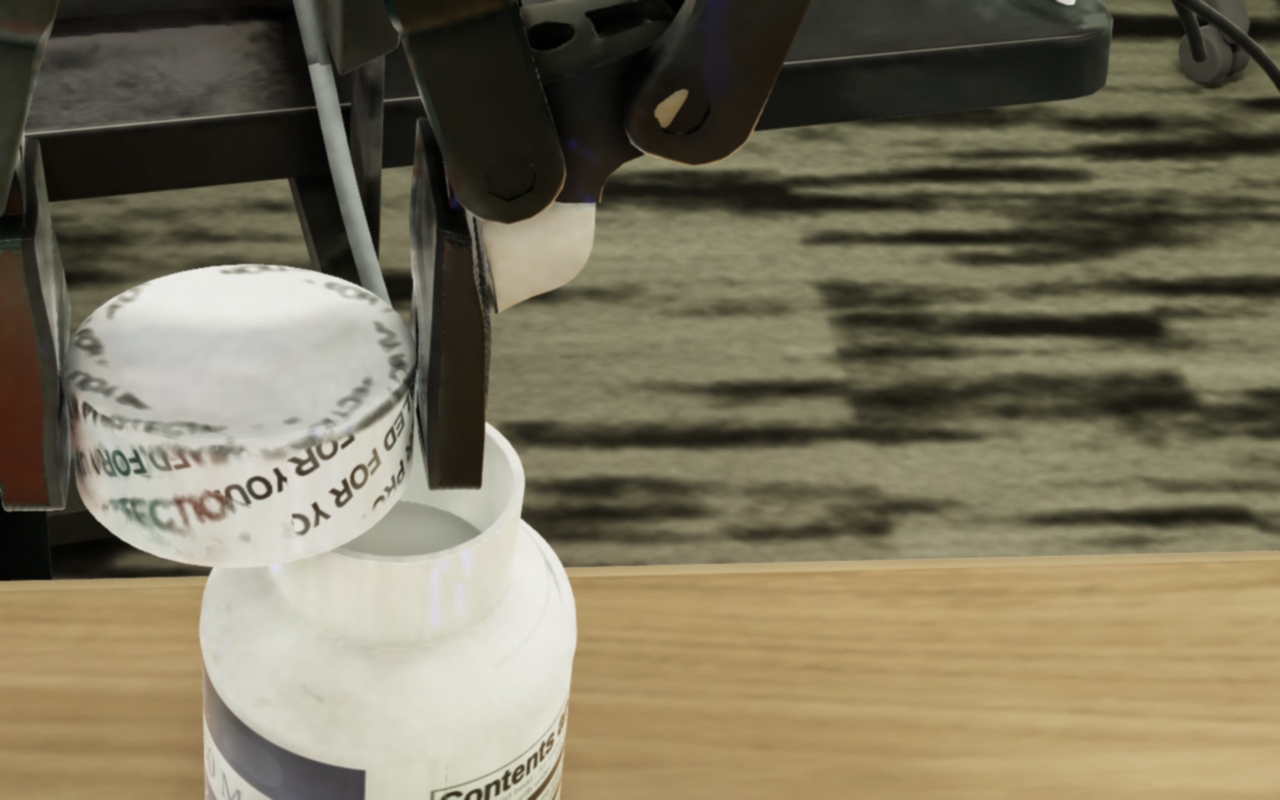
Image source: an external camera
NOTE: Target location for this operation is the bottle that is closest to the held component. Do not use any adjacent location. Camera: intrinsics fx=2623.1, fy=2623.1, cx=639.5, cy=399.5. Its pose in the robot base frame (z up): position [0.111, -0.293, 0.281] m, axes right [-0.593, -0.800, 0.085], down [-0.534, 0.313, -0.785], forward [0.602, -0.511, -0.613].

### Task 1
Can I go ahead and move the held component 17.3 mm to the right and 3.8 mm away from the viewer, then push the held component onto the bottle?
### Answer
Not yet. Tilt the held component's top 5° toward the viewer, pivoting on its leading end. Then make that move, and guide it straight on.
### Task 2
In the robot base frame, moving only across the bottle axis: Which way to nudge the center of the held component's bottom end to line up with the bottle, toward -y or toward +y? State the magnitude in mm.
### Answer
16.7 mm -y
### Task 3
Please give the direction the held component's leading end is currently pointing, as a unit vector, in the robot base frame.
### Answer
[-0.08, 0.02, -1.00]
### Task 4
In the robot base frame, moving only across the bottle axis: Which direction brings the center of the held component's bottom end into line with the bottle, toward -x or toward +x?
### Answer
-x
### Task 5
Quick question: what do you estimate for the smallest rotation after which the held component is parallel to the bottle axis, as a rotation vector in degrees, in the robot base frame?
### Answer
[-1, -5, 0]
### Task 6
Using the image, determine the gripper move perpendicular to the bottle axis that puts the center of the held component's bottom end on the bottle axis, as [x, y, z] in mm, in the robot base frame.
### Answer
[-5.8, -16.7, 0.0]
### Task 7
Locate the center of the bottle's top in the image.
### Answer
(395, 476)
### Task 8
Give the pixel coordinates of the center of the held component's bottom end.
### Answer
(246, 475)
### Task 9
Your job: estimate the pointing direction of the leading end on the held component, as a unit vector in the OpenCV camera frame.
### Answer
[-0.05, 0.83, 0.55]
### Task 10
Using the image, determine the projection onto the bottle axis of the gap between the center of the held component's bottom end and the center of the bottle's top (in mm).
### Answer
3.1
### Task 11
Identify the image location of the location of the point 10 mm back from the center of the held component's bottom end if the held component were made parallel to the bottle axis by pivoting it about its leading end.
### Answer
(245, 407)
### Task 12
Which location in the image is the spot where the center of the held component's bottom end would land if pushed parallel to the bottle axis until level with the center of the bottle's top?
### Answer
(246, 495)
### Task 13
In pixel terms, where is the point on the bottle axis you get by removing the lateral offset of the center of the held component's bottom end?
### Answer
(396, 455)
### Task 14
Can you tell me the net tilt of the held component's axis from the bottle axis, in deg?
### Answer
5
